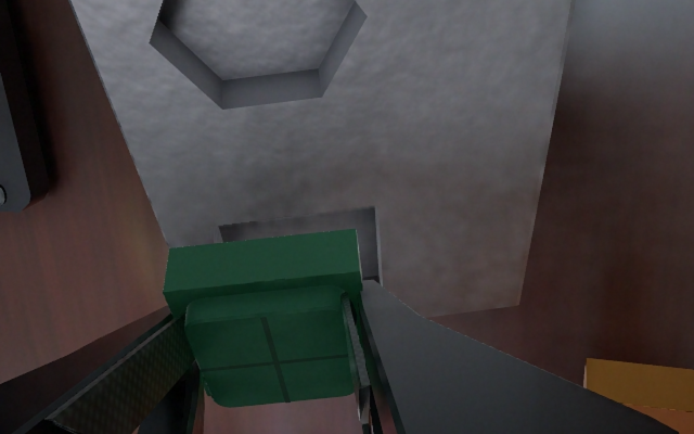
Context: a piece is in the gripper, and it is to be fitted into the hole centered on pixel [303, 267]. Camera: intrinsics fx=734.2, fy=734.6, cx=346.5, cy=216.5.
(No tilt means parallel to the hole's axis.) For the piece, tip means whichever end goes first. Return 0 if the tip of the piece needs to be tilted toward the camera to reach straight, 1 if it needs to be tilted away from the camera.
0
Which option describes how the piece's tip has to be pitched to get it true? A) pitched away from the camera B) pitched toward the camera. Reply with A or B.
B
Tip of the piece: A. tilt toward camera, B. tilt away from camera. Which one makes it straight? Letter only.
A
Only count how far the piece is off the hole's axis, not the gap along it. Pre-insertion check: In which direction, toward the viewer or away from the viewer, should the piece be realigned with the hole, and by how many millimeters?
Away from the viewer, 24 mm
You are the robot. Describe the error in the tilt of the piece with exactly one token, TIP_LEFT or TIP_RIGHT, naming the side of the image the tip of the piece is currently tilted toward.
TIP_RIGHT
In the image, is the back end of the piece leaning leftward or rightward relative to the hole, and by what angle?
Leftward, 3°
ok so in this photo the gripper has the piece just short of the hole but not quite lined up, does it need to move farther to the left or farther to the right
farther to the right
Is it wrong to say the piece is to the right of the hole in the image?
Yes
